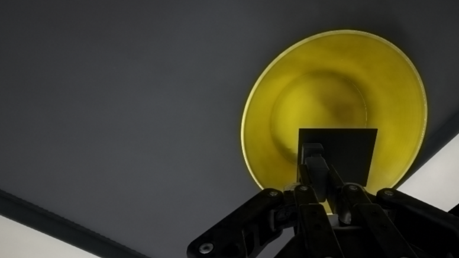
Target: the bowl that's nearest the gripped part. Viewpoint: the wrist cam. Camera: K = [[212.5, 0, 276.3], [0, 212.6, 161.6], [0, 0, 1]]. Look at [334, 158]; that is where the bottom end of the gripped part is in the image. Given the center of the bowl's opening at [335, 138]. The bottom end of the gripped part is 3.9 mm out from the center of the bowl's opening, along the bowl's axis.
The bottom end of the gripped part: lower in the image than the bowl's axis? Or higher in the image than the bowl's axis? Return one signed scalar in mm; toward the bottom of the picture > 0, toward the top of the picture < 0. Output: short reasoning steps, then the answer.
Leading end at [334, 158], bowl at [335, 138]
Gap along the axis ≈ 3.9 mm
Pushed straight in, it lands at [332, 157]
Its miss has a component of 18.8 px toward the bottom of the picture
Scale that way ≈ 0.98 px/mm
Offset = 18.8 / 0.98 = 19.2 mm
Final answer: +19.2
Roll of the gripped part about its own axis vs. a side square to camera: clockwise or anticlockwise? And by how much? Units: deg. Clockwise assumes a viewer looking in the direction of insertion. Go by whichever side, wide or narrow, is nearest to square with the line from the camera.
Clockwise, 33°
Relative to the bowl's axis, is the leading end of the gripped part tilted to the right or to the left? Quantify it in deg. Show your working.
Leading end at [334, 158]
30 mm back along its center line: [342, 173]
If it were straight, that would be at [345, 172]
The difference has a component of 2.6 px to the left
At about 1.17 px/mm, that's 2.6 / 1.17 = 2.2 mm
Its tail end leans asin(2.2 / 30) = 4° that way, so its leading end points to the right
Final answer: Right, 4°
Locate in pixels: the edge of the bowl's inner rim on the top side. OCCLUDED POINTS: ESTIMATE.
[347, 33]
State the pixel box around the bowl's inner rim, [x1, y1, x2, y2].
[244, 34, 424, 212]
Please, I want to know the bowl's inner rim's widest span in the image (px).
191 px
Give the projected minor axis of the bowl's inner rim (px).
168 px
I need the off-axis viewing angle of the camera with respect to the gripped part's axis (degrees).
28°
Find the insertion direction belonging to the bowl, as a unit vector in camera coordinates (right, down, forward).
[-0.06, -0.39, 0.92]
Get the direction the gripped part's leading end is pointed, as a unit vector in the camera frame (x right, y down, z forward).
[0.01, -0.42, 0.91]
